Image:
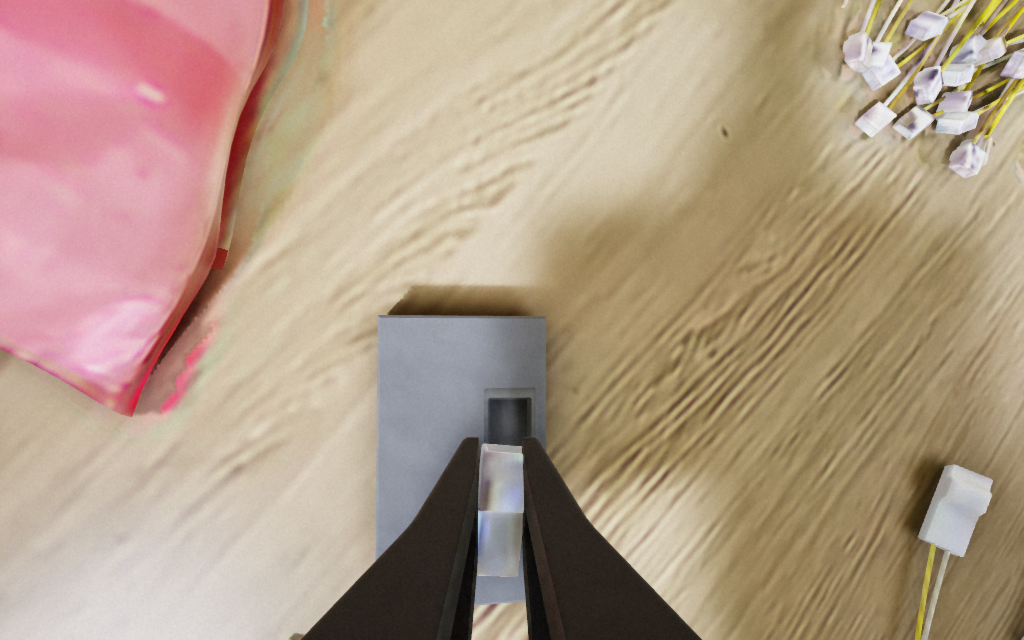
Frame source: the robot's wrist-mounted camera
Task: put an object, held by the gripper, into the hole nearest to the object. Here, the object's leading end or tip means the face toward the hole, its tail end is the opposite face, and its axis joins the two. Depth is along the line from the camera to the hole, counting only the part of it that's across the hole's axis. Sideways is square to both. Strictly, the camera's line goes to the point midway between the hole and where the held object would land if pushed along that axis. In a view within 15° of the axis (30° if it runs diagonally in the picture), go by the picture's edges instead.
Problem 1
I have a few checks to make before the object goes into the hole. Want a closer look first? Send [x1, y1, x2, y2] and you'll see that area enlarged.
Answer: [320, 320, 640, 640]
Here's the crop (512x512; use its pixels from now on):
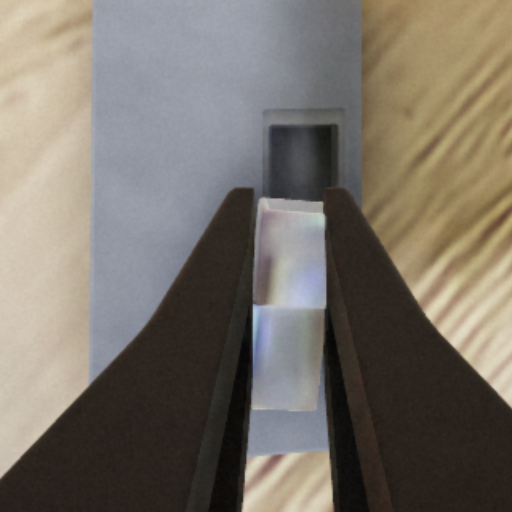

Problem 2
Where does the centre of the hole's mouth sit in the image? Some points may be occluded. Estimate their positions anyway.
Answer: (304, 209)

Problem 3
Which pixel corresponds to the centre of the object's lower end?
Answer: (284, 292)

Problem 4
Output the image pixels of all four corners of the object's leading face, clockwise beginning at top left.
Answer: (258, 196), (329, 202), (309, 387), (237, 384)

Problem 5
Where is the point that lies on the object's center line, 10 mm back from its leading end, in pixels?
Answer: (292, 320)

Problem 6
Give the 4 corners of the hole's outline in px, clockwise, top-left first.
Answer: (269, 125), (338, 123), (338, 292), (268, 296)

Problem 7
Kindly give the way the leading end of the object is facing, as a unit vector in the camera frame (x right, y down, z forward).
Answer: [-0.13, 0.01, 0.99]

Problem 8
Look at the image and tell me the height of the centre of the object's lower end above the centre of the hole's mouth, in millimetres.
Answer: 16.3 mm

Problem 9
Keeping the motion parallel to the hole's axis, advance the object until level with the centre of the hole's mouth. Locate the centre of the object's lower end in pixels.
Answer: (270, 258)

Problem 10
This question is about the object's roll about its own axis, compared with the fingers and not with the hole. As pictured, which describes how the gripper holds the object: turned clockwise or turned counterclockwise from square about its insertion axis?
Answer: It's held turned clockwise from square.

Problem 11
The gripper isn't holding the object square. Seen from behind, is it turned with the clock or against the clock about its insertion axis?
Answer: It's turned with the clock.

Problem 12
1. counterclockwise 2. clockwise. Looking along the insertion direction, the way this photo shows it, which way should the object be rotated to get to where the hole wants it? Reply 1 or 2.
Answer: 1

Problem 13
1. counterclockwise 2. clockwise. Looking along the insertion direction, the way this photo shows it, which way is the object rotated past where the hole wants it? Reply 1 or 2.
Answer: 2

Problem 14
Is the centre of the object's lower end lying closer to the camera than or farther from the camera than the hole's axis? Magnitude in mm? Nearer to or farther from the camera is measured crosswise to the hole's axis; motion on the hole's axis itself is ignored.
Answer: Farther, 4.3 mm

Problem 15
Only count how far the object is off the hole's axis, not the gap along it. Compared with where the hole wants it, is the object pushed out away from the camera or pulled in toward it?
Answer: Pushed out
